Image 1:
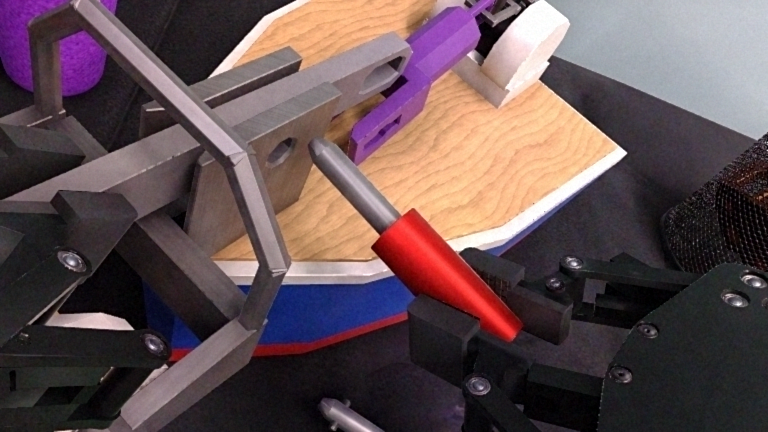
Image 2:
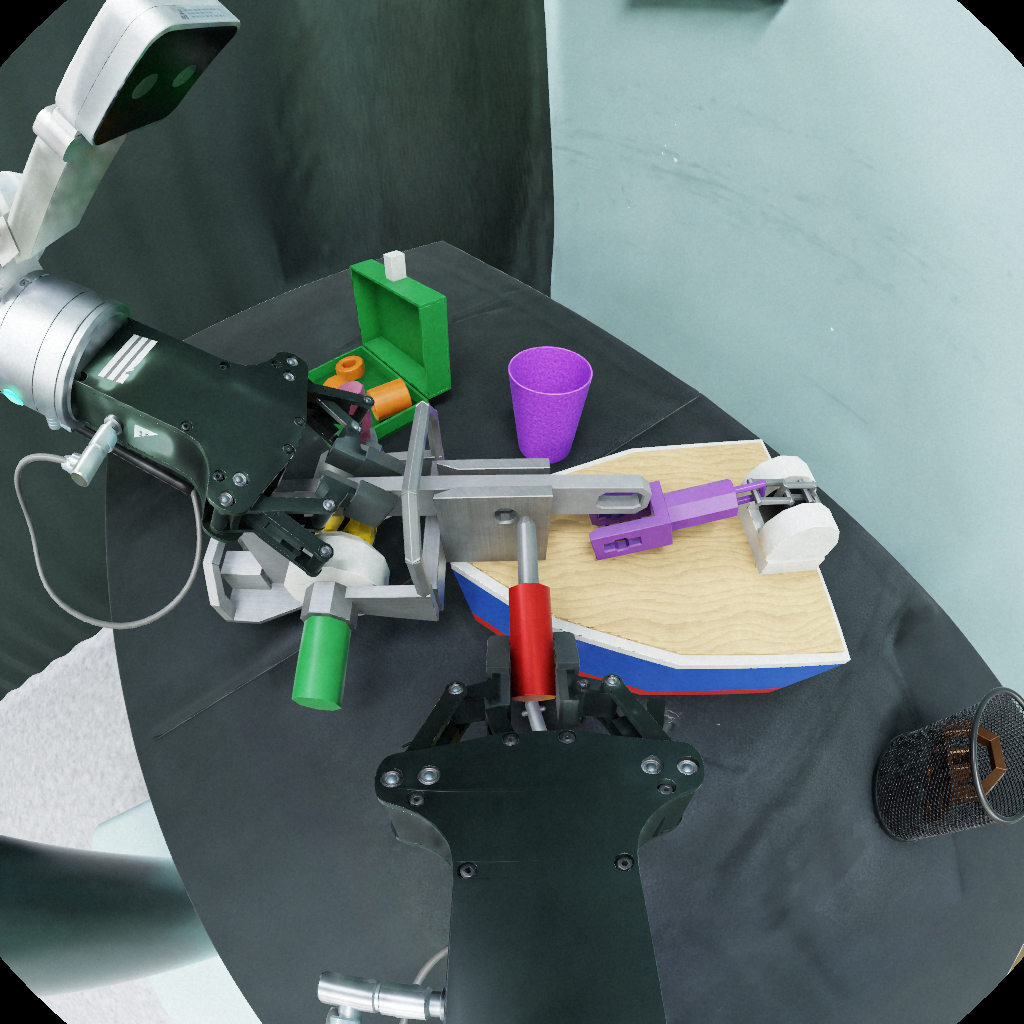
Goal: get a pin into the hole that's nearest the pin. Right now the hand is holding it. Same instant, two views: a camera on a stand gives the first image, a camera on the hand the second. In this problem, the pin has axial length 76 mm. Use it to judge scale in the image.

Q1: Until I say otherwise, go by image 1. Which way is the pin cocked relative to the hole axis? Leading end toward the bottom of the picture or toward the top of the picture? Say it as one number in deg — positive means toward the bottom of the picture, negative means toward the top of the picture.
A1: -3

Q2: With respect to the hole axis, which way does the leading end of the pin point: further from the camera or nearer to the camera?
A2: Nearer

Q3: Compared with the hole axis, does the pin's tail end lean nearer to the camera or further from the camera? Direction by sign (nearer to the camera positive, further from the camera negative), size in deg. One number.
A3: -5

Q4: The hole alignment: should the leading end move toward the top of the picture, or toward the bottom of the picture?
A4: Down

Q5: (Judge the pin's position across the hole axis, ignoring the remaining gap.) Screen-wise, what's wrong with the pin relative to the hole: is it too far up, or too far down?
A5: It's too far up on the screen.

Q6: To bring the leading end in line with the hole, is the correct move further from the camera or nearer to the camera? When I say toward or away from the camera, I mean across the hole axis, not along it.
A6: Nearer

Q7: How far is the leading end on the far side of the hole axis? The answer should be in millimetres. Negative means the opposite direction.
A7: +3.5
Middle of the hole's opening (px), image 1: x=281, y=152
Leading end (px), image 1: x=312, y=140
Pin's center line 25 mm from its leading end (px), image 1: x=372, y=205
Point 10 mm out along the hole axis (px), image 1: x=306, y=176
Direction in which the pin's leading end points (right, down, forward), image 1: [-0.68, -0.73, 0.11]
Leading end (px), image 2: x=525, y=517
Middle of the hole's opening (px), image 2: x=505, y=516
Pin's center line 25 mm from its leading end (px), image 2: x=528, y=571
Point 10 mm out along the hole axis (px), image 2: x=505, y=535
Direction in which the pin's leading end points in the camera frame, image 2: [-0.03, -0.85, 0.52]
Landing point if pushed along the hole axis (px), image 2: x=525, y=512
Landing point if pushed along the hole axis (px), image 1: x=305, y=134

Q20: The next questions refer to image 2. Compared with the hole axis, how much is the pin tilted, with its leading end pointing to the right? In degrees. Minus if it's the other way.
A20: 0
